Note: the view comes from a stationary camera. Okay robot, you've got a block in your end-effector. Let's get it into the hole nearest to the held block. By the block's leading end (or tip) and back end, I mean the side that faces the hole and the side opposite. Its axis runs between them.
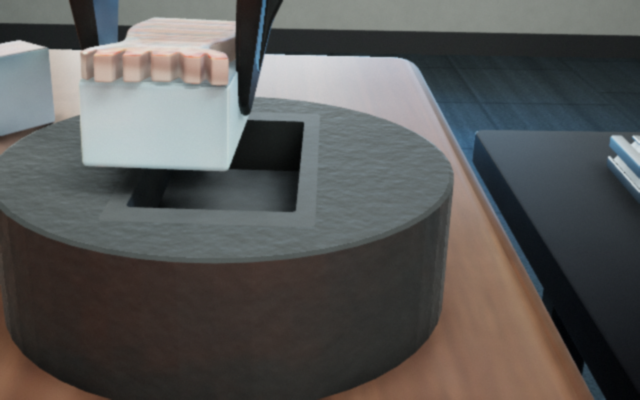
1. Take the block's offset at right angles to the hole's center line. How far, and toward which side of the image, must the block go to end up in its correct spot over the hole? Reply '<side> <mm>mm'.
right 13.9mm

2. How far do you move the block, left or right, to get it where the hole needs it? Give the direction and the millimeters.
13.9 mm right

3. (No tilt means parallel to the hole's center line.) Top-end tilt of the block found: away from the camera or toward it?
The top end is tilted 4° away from the camera.

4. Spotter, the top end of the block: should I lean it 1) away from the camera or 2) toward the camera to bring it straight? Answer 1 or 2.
2

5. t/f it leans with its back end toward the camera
false

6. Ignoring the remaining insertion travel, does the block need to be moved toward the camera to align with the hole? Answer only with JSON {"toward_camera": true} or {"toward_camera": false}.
{"toward_camera": true}
